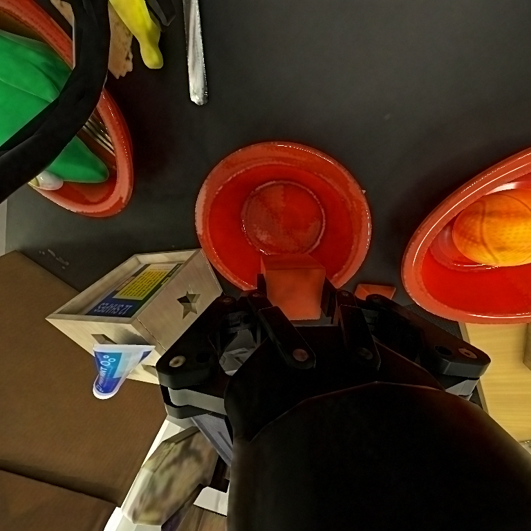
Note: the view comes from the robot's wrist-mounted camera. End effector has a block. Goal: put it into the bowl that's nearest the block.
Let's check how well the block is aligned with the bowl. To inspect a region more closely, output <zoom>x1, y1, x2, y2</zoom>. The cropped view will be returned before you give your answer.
<zoom>180, 120, 450, 390</zoom>
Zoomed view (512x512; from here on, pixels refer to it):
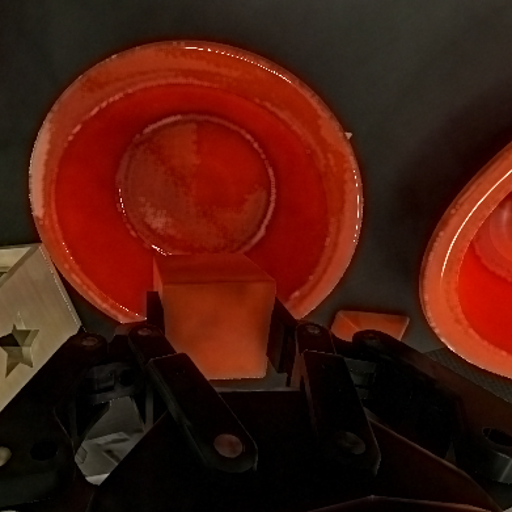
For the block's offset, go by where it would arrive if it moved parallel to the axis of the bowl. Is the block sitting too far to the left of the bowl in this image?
No
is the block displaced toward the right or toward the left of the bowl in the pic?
toward the right
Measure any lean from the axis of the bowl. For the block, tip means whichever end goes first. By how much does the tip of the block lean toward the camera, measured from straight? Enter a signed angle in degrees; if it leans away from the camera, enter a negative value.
-19.1°
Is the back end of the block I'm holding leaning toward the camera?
Yes.
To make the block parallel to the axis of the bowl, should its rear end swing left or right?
Left
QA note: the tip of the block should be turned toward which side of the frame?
Right
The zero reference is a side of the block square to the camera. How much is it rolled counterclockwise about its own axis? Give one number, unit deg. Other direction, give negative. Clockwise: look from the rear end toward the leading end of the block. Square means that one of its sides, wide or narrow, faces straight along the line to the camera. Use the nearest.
-18.3
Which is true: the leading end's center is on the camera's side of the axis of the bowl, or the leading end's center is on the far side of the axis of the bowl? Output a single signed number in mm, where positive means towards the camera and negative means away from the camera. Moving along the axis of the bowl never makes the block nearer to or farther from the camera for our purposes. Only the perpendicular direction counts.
-21.0
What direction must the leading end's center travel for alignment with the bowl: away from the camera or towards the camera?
Towards
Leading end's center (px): (196, 295)
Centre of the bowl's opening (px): (178, 235)
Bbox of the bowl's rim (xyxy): [51, 84, 328, 331]
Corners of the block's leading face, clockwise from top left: (153, 253), (242, 252), (236, 332), (154, 334)
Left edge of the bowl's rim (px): (48, 198)
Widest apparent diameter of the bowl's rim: 280 px
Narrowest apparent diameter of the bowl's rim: 244 px
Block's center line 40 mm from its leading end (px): (209, 333)
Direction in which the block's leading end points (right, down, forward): [-0.05, -0.37, 0.93]
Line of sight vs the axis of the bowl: 32.9°
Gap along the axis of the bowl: 18.9 mm
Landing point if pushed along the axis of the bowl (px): (201, 274)
